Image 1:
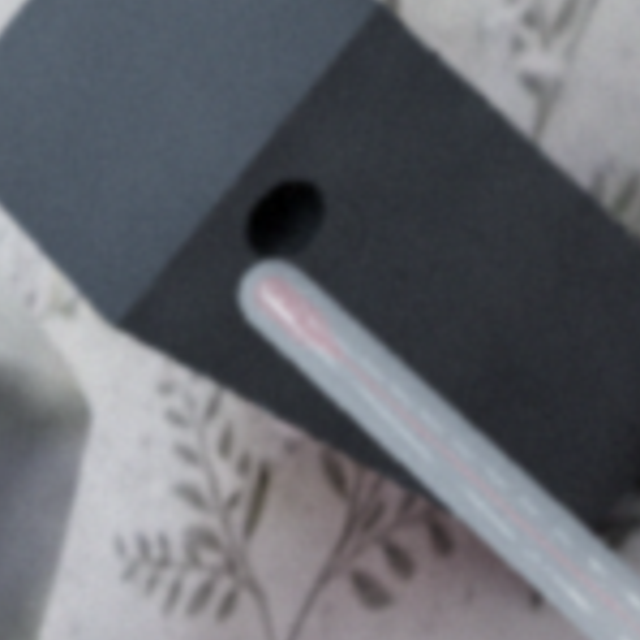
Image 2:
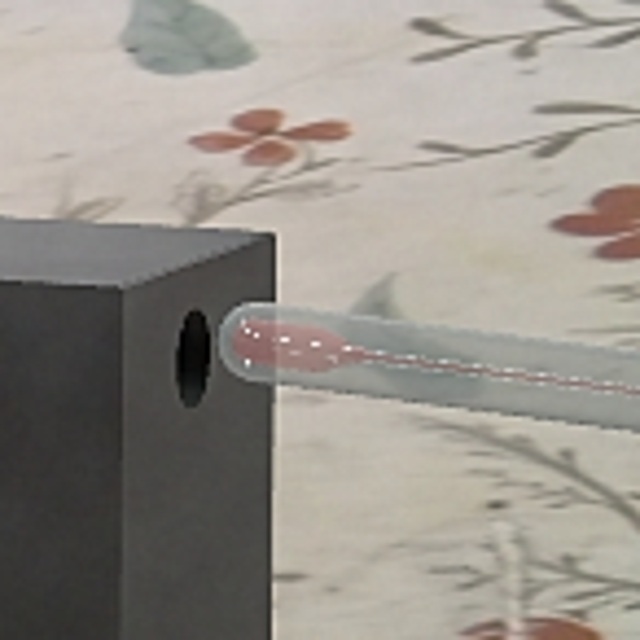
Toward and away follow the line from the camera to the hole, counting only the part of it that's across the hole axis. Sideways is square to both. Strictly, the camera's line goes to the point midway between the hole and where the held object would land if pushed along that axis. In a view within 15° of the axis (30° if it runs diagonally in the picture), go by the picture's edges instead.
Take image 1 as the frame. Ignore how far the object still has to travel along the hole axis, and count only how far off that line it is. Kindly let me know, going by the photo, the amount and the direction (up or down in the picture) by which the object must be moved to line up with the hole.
Up, 5 mm
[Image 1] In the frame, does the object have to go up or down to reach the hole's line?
It has to go up in the frame.
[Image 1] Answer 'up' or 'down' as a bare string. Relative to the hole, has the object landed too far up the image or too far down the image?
down
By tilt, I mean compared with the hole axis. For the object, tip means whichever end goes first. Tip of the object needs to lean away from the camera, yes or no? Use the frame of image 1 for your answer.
Yes
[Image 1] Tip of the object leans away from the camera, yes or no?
No
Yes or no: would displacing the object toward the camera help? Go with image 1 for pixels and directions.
No
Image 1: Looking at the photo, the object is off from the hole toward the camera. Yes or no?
Yes
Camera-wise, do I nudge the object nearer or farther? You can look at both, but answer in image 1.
farther
